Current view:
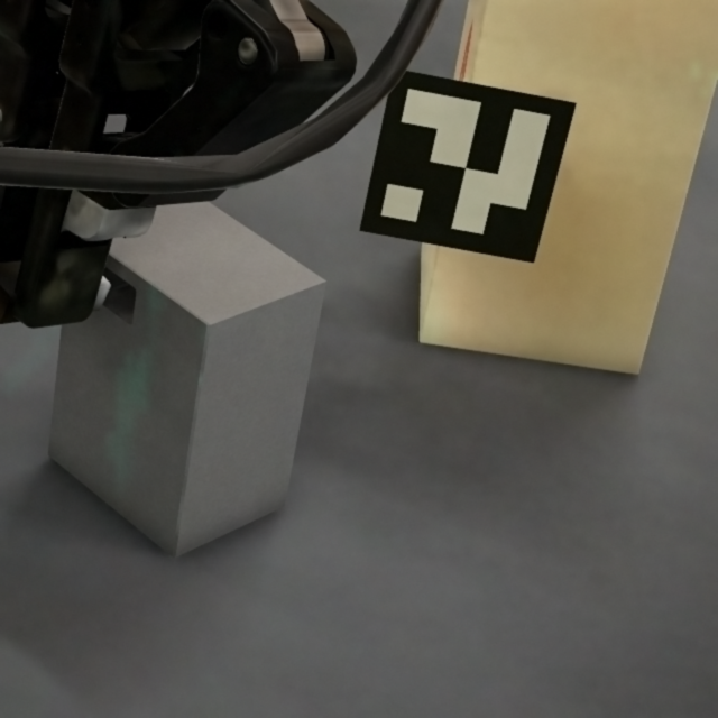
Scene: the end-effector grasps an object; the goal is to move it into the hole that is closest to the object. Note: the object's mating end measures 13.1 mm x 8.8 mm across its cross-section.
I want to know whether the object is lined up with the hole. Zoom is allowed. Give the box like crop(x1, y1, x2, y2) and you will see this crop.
crop(0, 150, 190, 340)
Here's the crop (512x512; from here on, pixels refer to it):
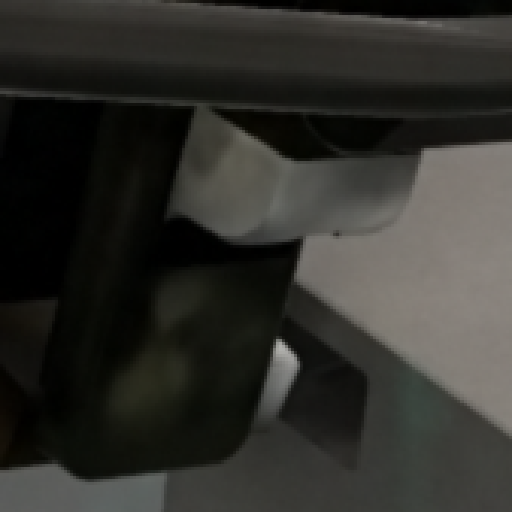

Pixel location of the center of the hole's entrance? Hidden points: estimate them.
(309, 387)

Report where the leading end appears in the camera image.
(244, 355)

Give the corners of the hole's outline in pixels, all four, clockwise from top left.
(263, 298), (369, 375), (356, 475), (251, 398)

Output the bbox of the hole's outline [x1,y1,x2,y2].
[251, 298, 369, 475]

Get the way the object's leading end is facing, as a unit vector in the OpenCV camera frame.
[0.66, -0.12, 0.74]

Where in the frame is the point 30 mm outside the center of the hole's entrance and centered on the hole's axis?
(49, 478)

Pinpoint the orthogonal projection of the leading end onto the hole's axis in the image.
(270, 400)

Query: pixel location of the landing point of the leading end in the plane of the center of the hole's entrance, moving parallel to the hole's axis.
(283, 342)

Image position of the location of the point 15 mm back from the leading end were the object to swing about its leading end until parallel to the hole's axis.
(114, 399)

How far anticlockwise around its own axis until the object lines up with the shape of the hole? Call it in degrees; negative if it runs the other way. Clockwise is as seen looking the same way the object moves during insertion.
10

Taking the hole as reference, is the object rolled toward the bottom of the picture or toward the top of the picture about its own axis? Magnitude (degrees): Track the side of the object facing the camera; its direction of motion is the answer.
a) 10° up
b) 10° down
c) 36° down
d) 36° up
b

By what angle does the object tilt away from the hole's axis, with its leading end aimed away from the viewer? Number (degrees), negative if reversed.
7

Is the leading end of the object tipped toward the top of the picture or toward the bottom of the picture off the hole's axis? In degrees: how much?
Down, 9°

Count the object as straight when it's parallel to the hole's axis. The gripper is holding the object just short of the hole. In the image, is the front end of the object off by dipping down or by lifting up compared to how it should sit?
down

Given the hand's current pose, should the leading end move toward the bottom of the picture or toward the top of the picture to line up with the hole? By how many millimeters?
Down, 4.7 mm
